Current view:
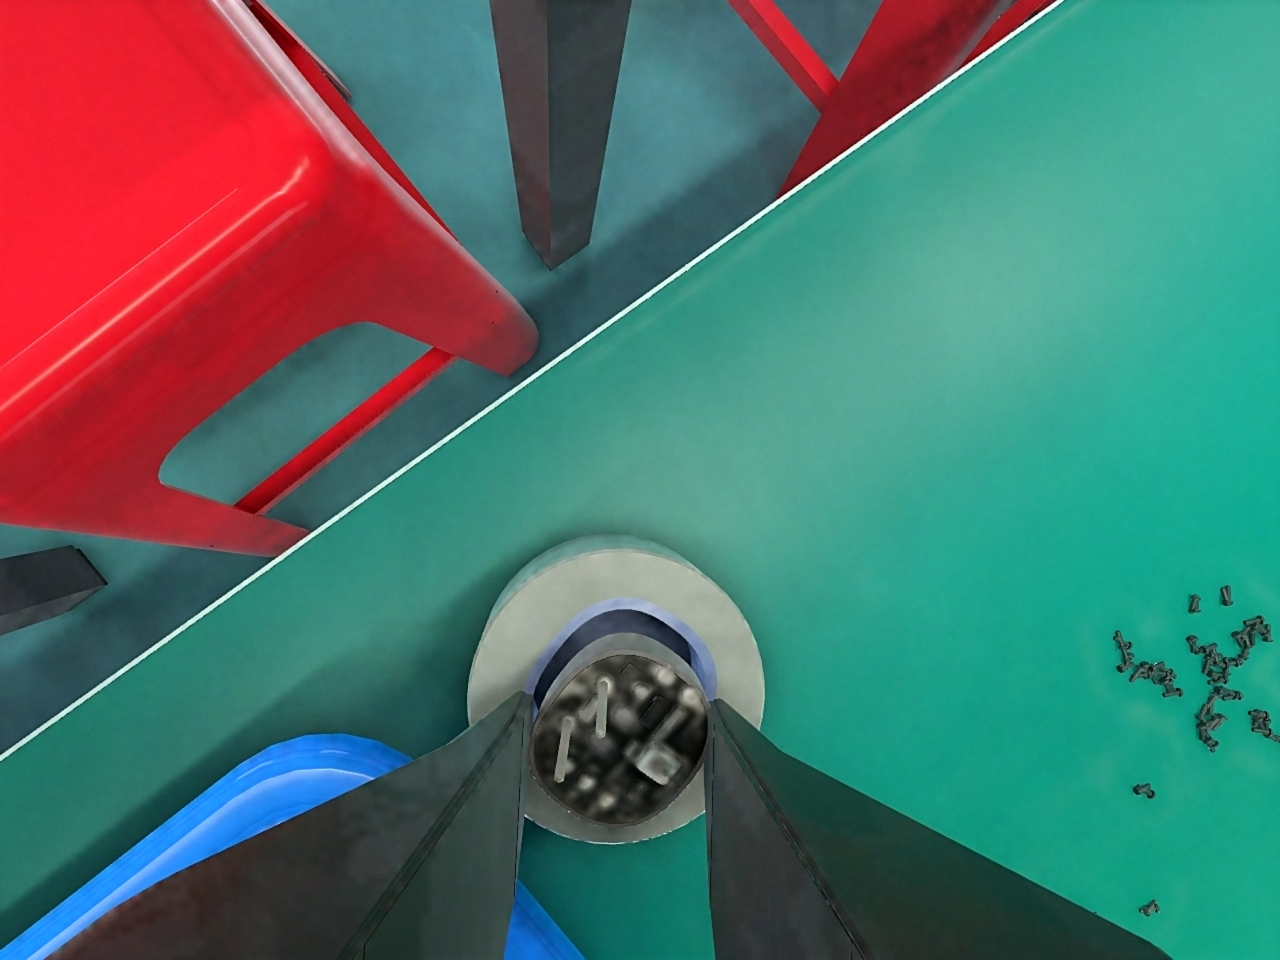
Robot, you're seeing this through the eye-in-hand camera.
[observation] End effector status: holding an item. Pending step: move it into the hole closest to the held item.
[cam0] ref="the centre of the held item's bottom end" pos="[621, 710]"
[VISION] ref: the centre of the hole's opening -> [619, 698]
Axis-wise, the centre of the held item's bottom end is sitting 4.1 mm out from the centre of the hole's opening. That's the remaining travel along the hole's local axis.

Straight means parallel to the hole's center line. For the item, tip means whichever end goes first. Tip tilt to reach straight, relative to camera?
5° away from the camera.
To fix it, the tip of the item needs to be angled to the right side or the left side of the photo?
It needs to be angled to the left side.
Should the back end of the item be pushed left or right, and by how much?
Right, 6°
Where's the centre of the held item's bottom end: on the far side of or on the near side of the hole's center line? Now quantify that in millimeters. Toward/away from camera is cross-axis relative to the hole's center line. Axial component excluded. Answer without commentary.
Far side, 0.6 mm
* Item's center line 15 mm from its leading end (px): [620, 756]
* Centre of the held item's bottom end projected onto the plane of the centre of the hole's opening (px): [618, 702]
